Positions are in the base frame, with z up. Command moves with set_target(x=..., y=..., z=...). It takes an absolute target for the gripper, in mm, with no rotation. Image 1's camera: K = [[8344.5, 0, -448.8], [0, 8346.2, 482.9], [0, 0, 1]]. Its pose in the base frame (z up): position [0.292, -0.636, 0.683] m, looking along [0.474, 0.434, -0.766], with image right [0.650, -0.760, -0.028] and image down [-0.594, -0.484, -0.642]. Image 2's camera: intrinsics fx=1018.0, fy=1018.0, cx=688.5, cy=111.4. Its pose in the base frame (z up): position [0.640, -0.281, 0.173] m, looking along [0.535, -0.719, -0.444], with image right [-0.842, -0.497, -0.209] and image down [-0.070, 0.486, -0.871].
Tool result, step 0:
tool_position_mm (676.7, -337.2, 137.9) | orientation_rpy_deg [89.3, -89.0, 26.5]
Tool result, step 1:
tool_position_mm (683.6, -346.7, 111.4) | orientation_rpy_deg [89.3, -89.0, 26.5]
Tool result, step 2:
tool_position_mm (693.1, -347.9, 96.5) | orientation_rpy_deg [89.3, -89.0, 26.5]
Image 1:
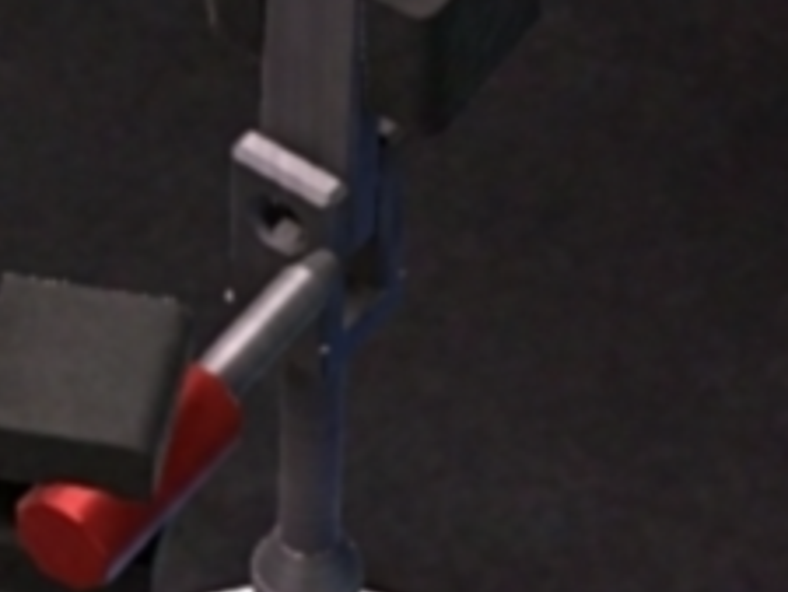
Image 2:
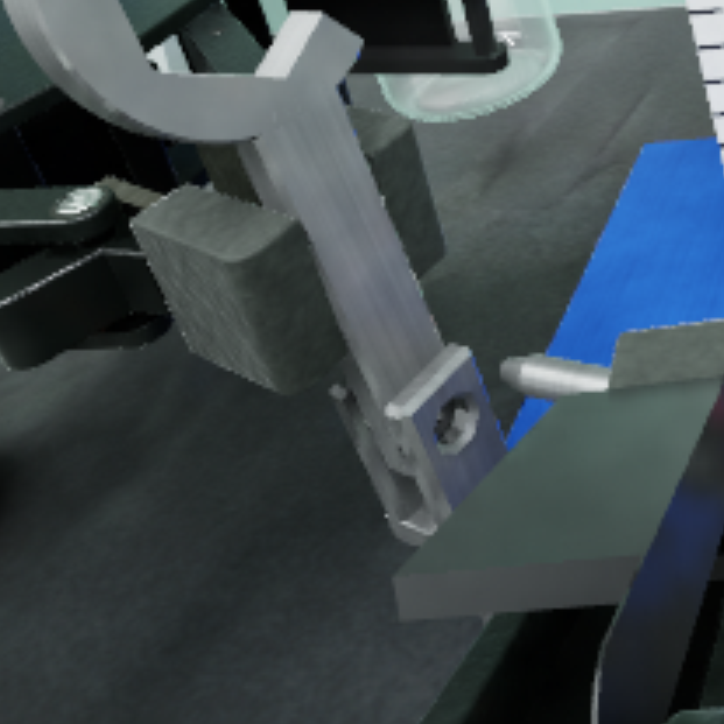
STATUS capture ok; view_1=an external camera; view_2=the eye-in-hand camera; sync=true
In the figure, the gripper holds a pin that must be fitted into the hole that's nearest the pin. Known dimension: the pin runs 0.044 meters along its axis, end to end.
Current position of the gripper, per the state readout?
(693.1, -347.9, 96.5)

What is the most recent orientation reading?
[89.3, -89.0, 26.5]
